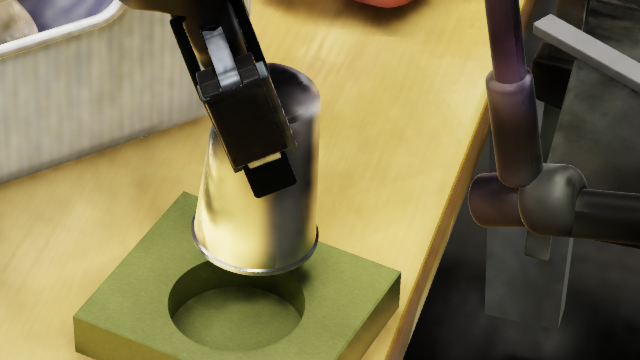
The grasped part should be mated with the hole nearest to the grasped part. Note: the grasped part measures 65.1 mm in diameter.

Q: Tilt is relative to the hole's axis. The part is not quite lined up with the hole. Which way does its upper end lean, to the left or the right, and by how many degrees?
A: To the right, 4°
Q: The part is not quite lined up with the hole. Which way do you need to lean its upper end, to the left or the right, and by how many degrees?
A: To the left, 4°
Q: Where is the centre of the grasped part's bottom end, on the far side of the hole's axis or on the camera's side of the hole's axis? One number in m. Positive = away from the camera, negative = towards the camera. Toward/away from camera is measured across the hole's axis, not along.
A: 0.019
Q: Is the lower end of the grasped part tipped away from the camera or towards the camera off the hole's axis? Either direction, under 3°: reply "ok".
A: ok
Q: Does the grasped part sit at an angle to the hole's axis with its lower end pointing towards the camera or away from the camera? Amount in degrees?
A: Towards, 1°
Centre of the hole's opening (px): (236, 302)
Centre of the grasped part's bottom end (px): (254, 232)
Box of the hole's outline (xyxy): [167, 256, 305, 351]
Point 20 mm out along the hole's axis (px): (236, 274)
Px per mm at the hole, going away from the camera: 1.4
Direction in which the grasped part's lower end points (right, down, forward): [-0.10, 0.76, 0.64]
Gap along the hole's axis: 0.031 m
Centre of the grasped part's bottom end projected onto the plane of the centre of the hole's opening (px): (254, 277)
